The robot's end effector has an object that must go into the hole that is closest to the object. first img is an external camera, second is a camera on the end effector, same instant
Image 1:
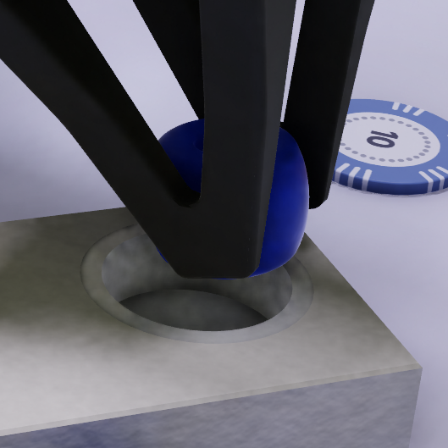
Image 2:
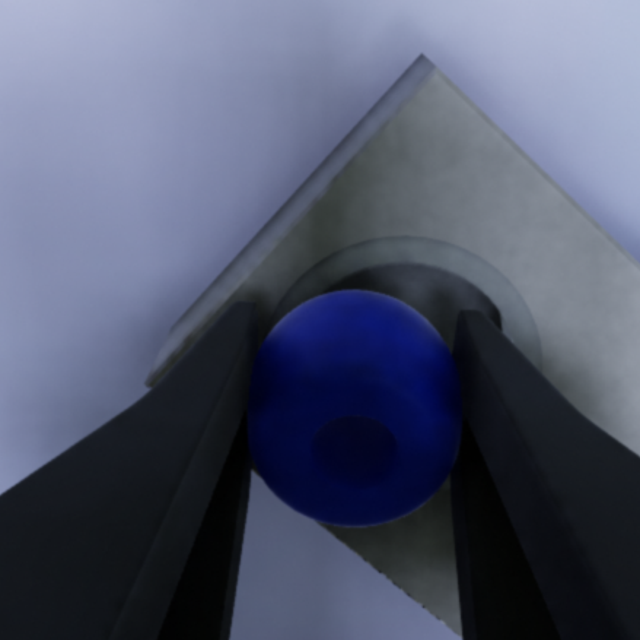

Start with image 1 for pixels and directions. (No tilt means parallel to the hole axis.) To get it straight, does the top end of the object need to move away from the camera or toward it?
Toward
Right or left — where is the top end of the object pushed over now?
It is pushed over to the left.
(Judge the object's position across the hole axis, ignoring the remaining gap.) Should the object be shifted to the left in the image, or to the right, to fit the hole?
It should be shifted to the left.
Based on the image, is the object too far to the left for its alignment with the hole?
No
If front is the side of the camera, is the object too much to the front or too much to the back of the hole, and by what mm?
Too much to the back, 5.5 mm.
